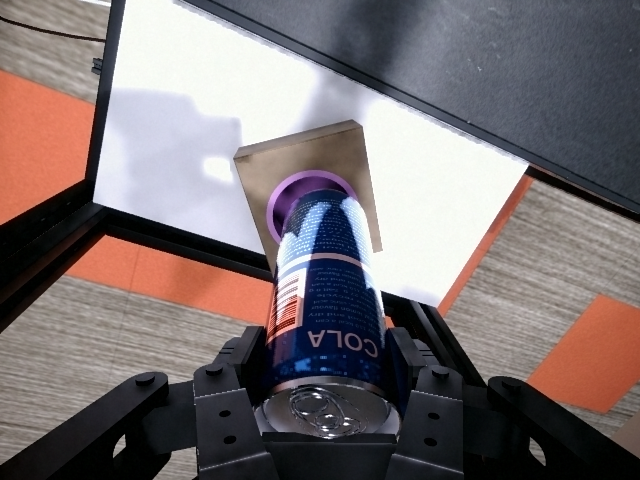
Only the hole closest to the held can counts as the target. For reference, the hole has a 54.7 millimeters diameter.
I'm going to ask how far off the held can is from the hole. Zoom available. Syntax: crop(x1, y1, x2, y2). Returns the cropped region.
crop(210, 100, 570, 460)
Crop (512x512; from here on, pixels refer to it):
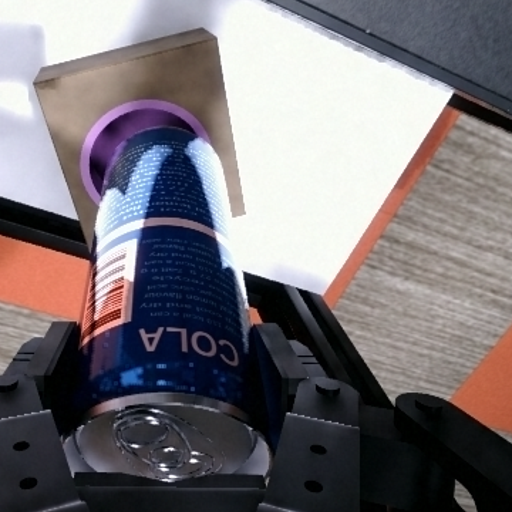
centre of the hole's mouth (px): [147, 165]
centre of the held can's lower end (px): [164, 171]
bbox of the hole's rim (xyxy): [89, 108, 204, 216]
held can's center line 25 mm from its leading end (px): [164, 202]
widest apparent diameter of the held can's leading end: 103 px
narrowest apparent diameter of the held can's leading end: 87 px
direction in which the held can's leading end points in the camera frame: [0.01, -0.57, 0.82]
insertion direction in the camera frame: [-0.10, -0.43, 0.90]
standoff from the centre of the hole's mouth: 8.9 mm
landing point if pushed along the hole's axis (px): [161, 163]
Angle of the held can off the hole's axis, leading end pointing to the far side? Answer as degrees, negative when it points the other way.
-8
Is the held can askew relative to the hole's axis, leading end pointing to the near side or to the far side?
near side
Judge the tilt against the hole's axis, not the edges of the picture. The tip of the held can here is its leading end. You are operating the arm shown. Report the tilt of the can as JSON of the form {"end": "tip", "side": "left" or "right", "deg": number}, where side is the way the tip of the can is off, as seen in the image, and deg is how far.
{"end": "tip", "side": "right", "deg": 8}
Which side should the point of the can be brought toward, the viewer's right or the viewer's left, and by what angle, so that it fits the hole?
The viewer's left, 8°
